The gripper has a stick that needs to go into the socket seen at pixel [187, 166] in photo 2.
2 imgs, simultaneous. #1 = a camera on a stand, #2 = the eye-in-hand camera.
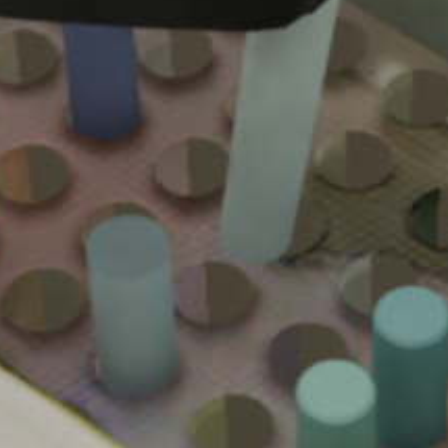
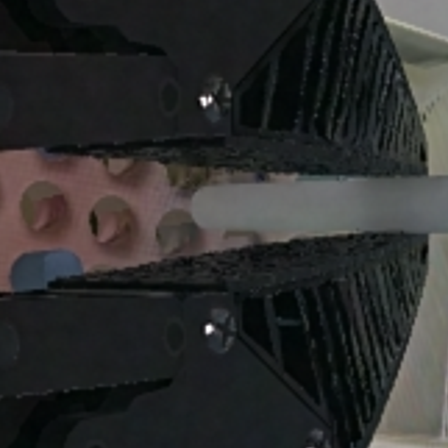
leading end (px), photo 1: [255, 235]
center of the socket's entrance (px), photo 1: [285, 224]
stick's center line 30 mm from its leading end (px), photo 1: [282, 75]
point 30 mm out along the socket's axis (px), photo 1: [281, 40]
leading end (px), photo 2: [206, 207]
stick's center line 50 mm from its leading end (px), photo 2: [382, 205]
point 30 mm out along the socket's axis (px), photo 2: [256, 150]
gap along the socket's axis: 7 mm
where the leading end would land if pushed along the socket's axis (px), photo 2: [192, 209]
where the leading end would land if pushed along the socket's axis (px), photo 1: [256, 275]
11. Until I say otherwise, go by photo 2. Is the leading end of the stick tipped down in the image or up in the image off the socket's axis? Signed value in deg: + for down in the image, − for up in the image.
-5
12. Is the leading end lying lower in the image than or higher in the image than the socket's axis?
lower
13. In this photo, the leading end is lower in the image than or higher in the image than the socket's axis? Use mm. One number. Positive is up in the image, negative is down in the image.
-8
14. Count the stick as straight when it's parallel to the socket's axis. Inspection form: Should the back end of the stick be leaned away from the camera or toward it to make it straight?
The back end should be leaned 9° toward the camera.
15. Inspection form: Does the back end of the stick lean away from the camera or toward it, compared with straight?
The back end leans 9° away from the camera.
